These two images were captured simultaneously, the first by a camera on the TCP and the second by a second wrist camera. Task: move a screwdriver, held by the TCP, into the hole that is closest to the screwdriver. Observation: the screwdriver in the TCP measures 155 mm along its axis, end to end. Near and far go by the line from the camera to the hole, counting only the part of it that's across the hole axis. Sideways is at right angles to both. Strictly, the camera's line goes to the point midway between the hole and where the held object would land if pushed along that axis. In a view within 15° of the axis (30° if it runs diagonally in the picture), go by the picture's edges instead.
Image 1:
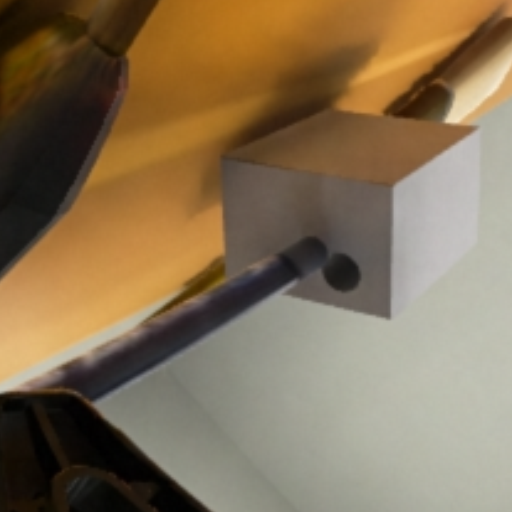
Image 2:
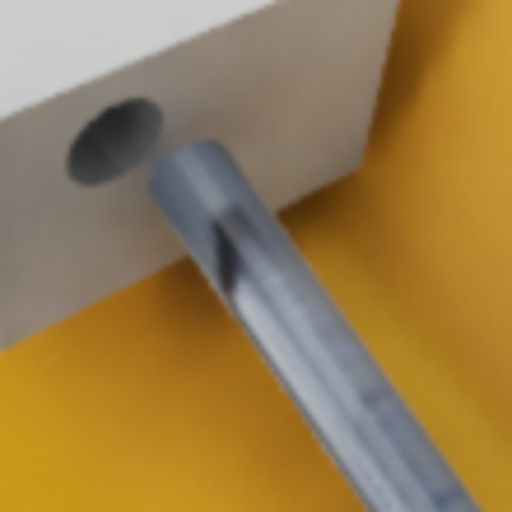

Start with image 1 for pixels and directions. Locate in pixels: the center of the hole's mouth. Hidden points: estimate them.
(340, 272)
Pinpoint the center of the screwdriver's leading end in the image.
(311, 253)
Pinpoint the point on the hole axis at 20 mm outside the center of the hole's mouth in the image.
(285, 312)
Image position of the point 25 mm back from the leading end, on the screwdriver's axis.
(246, 291)
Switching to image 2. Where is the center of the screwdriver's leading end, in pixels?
(187, 170)
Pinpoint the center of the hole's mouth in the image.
(115, 142)
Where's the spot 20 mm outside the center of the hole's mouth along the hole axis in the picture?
(278, 326)
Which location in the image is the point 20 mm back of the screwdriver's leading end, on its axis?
(325, 367)
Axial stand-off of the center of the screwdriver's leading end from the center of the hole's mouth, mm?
2 mm
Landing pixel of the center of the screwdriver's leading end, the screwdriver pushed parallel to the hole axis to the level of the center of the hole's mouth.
(170, 150)
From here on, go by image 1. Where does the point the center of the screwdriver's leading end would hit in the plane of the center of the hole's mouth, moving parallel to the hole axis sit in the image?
(317, 249)
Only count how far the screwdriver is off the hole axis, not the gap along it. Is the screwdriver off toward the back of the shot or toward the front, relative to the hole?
Toward the back
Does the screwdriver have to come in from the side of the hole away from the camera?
Yes
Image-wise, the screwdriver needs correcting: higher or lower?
Lower
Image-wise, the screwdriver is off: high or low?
High
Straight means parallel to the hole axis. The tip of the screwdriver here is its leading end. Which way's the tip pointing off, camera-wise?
Away from the camera.
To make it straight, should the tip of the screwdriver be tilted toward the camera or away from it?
The tip should be tilted 6.8° toward the camera.
